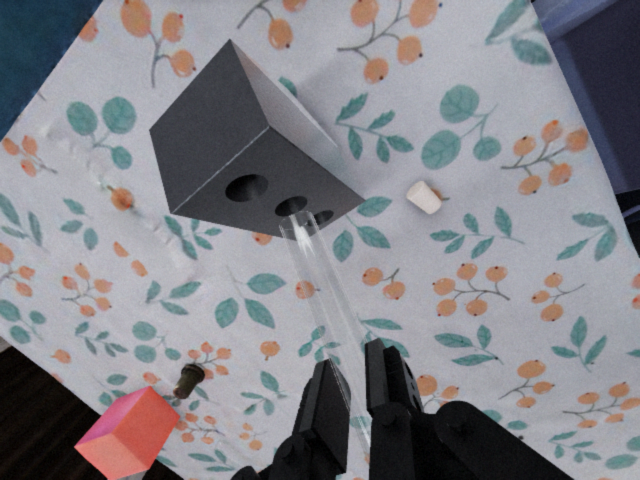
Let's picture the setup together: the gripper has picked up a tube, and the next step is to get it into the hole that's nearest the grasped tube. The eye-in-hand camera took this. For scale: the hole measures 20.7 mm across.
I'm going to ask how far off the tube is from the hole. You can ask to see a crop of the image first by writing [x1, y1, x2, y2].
[210, 180, 410, 380]
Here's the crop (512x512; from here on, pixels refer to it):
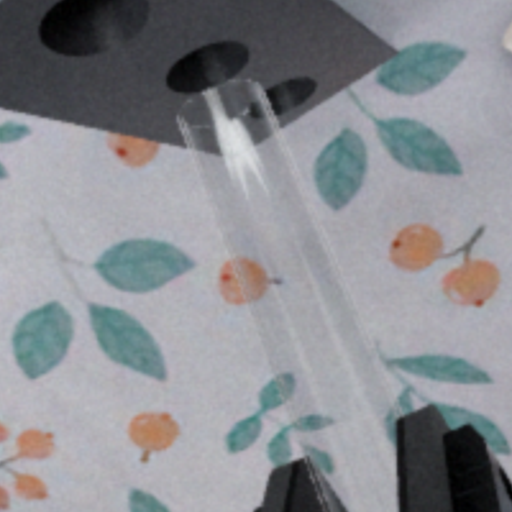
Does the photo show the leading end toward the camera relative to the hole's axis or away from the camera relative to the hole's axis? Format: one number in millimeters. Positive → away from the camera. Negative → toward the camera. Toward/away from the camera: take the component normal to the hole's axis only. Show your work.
Leading end at (220, 104), hole at (208, 68)
Gap along the axis ≈ 13.2 mm
Pushed straight in, it lands at (199, 54)
Its miss has a component of 16.2 px toward the camera
Scale that way ≈ 2.13 px/mm
Offset = 16.2 / 2.13 = 7.6 mm
Answer: -7.6
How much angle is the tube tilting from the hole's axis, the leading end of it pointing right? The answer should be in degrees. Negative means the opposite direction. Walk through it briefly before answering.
Leading end at (220, 104)
50 mm back along its center line: (308, 324)
If it were straight, that would be at (314, 321)
The difference has a component of 6.0 px left
At about 5.2 px/mm, that's 6.0 / 5.2 = 1.2 mm
Its back end leans asin(1.2 / 50) = 1° that way, so its leading end points right
Answer: 1
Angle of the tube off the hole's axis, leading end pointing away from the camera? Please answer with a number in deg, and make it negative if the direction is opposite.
0
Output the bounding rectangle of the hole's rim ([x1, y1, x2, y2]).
[165, 41, 249, 93]
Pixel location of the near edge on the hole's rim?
(199, 47)
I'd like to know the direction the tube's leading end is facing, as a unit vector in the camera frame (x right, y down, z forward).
[-0.37, -0.87, 0.33]
